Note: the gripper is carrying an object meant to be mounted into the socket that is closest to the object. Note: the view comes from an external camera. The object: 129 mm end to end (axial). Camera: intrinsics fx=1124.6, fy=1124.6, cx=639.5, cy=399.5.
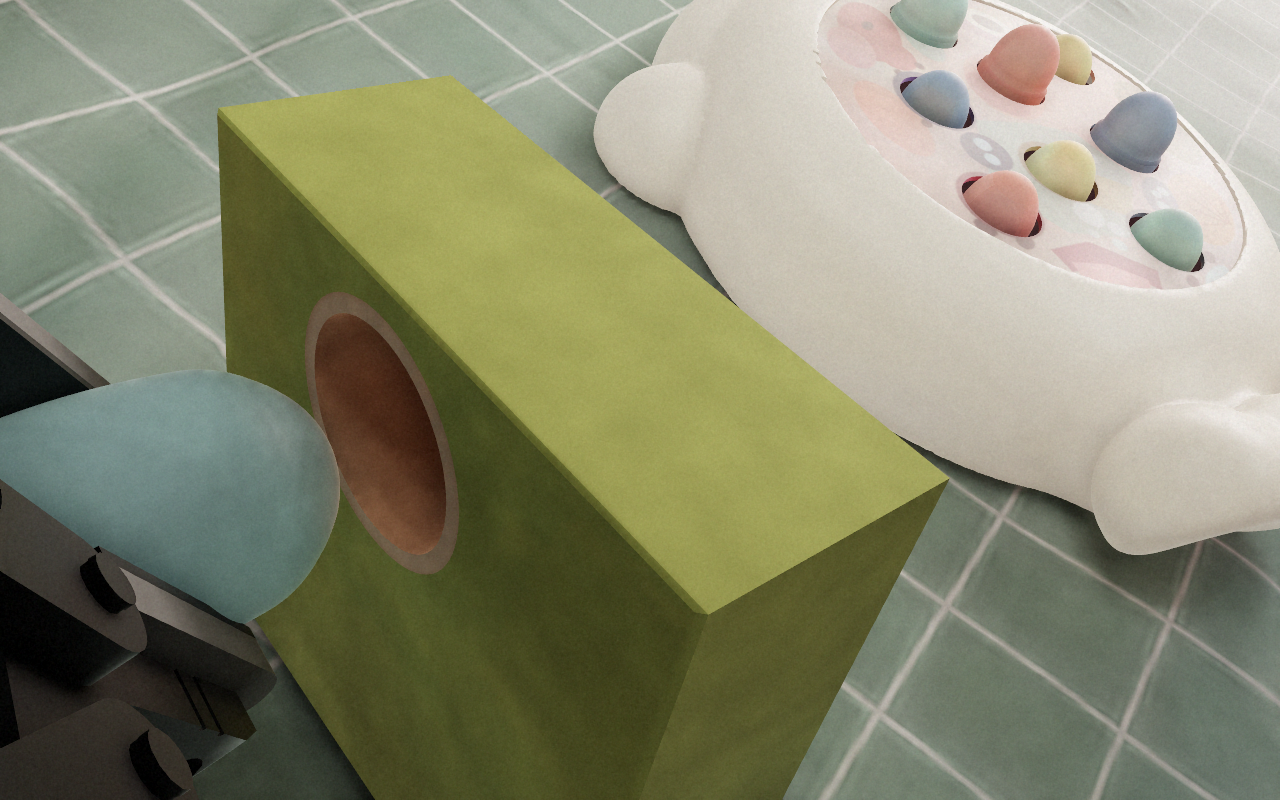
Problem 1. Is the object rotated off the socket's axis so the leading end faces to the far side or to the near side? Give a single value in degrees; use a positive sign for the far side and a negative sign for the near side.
-1

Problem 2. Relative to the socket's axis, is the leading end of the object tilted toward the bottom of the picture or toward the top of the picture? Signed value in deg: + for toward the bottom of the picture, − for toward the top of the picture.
-1

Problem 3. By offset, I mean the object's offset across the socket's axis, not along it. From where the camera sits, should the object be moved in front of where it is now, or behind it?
in front
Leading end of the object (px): [326, 452]
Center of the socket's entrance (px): [376, 435]
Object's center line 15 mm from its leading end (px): [209, 495]
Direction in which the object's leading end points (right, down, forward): [0.76, -0.30, 0.58]
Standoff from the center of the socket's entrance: 5.8 mm
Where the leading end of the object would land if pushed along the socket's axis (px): [368, 438]
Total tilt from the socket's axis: 1°
